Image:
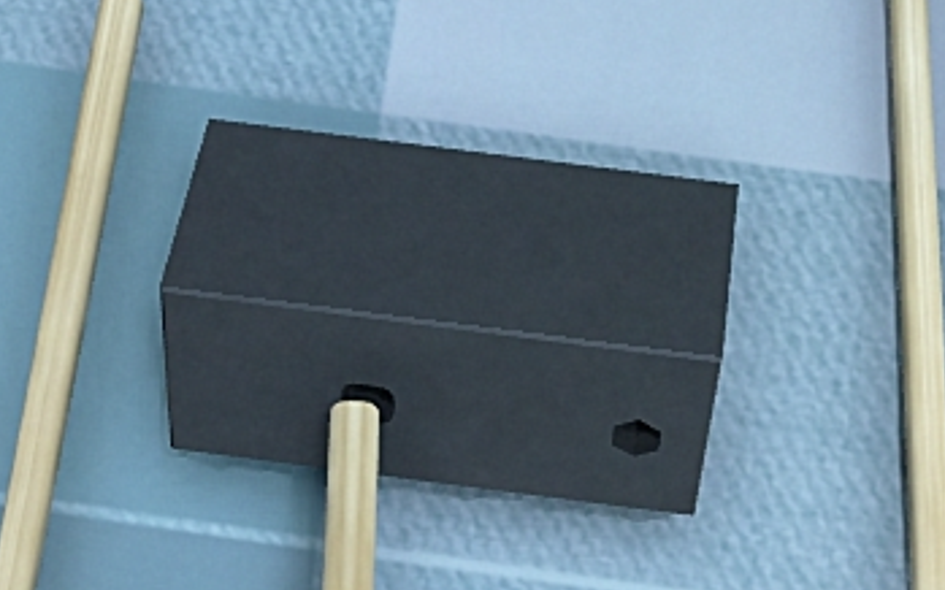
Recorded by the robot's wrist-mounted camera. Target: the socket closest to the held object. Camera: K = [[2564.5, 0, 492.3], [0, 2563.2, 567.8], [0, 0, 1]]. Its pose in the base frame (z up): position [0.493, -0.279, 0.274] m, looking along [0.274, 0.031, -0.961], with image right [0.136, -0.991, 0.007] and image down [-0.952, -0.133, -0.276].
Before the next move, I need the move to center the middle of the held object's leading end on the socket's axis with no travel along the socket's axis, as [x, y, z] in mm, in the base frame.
[-2.5, -0.3, -5.8]
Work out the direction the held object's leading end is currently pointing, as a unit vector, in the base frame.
[0.91, 0.13, -0.40]
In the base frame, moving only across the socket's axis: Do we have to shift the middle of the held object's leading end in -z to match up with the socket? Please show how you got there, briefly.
Move right ≈ 1.1 mm, along [-0.05, -0.99, -0.11]
Move away from the camera ≈ 6.3 mm, along [-0.39, 0.12, -0.91]
z: 1.1 × -0.11 + 6.3 × -0.91 = -5.9 mm
Answer: Yes
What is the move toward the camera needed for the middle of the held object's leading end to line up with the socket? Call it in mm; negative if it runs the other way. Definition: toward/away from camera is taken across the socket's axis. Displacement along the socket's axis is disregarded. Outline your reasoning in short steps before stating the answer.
Leading end at (354, 415), socket at (367, 403)
Gap along the axis ≈ 7.6 mm
Pushed straight in, it lands at (365, 363)
Its miss has a component of 38.8 px toward the camera
Scale that way ≈ 6.19 px/mm
Offset = 38.8 / 6.19 = 6.3 mm
Answer: -6.3
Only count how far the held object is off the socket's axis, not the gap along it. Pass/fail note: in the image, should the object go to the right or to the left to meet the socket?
To the right
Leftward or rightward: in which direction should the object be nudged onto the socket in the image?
Rightward
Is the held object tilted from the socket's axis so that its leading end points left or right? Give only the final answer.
Left
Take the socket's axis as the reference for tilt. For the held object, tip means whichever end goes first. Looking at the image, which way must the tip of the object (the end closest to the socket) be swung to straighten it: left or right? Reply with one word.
right
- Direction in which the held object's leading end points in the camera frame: [-0.01, -0.77, 0.63]
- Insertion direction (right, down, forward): [0.12, -0.77, 0.63]
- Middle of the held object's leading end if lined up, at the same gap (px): (356, 454)
